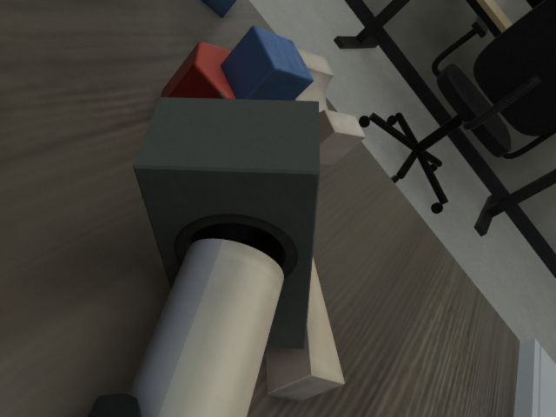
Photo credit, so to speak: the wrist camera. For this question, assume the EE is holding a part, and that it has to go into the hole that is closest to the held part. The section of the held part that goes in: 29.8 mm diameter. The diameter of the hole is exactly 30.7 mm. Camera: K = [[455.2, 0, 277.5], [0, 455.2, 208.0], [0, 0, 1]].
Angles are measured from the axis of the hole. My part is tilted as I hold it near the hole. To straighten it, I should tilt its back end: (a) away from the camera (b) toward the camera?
b
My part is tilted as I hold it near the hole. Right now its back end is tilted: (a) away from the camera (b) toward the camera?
a
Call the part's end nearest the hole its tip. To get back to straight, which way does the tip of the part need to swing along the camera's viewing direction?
Away from the camera
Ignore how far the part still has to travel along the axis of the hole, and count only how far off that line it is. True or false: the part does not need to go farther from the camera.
False
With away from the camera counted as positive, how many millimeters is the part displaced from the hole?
-3 mm
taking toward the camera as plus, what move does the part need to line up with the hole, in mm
-3 mm
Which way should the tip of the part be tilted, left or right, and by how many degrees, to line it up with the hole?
Left, 10 degrees
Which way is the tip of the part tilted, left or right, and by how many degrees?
Right, 10 degrees
